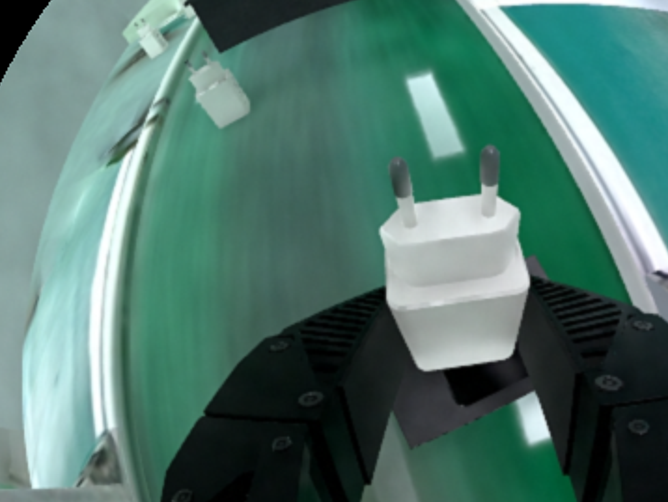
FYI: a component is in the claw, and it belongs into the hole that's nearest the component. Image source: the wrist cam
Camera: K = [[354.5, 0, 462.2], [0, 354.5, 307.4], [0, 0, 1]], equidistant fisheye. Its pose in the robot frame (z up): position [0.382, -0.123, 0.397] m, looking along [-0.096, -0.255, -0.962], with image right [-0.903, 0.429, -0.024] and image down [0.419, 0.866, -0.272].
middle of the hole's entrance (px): (489, 357)
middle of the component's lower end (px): (461, 337)
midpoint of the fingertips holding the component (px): (461, 316)
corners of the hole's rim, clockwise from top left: (429, 348), (517, 306), (548, 365), (458, 410)
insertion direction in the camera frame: [0.02, 0.27, 0.96]
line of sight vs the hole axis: 8°
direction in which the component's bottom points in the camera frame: [0.04, 0.47, 0.88]
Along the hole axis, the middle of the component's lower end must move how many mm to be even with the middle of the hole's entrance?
Hard to tell from nearly end-on: probably 6 to 23 mm. A look from the side would help.
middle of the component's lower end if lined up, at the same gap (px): (491, 352)
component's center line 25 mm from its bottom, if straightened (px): (459, 323)
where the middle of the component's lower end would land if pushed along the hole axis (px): (462, 344)
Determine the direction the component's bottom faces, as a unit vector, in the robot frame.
[0.08, 0.20, -0.98]
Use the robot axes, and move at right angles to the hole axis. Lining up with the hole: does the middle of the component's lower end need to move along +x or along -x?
-x
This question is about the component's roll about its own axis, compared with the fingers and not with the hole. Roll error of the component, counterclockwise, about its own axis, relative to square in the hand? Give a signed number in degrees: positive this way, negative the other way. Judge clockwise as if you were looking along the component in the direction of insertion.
6
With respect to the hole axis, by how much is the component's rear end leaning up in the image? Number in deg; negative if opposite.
12
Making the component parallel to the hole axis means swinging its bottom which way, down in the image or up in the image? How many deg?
12° up
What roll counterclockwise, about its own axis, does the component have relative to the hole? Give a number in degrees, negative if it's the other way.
-17
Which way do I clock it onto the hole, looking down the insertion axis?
Counterclockwise
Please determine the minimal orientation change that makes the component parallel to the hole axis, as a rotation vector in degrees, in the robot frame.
[-12, 5, 0]
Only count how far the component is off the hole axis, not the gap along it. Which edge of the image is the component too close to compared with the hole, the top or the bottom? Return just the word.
top
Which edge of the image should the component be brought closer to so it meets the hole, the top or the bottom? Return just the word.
bottom
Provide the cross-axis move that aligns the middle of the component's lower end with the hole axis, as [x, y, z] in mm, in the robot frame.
[-8.0, 10.5, 0.0]
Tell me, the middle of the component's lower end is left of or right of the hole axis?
left
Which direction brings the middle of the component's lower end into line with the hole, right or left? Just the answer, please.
right
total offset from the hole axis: 13.2 mm
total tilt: 13°
